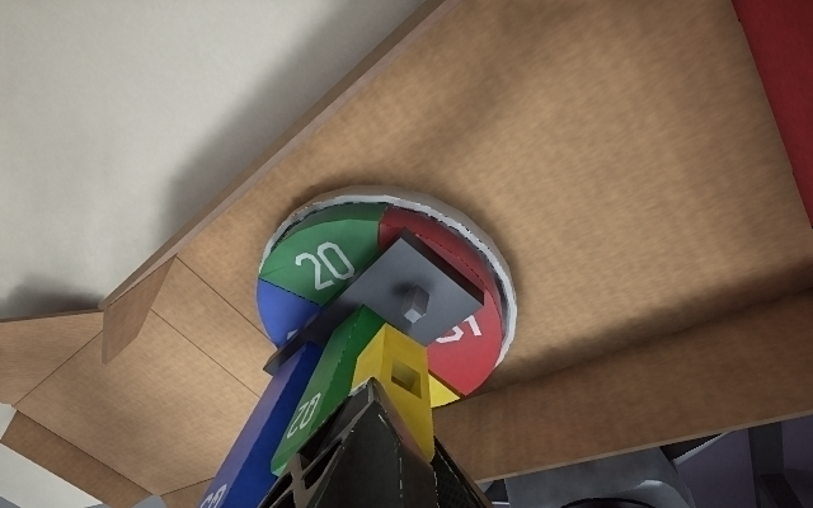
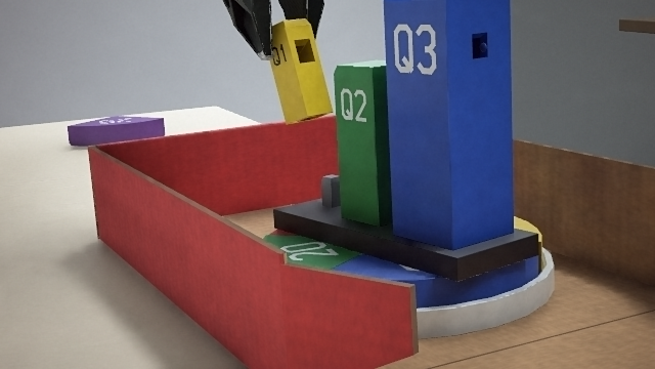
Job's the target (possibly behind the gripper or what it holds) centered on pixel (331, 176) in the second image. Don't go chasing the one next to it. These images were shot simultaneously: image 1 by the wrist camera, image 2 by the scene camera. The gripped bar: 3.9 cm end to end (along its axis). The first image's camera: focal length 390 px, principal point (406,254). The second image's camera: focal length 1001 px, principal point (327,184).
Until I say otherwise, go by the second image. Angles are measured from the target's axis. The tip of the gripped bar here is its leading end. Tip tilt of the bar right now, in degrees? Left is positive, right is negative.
-11°

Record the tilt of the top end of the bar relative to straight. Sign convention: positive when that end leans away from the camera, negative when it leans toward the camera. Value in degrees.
13°

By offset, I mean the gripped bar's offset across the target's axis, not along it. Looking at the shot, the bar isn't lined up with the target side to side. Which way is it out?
Left

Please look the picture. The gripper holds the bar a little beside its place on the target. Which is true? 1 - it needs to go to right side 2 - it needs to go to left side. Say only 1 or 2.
1
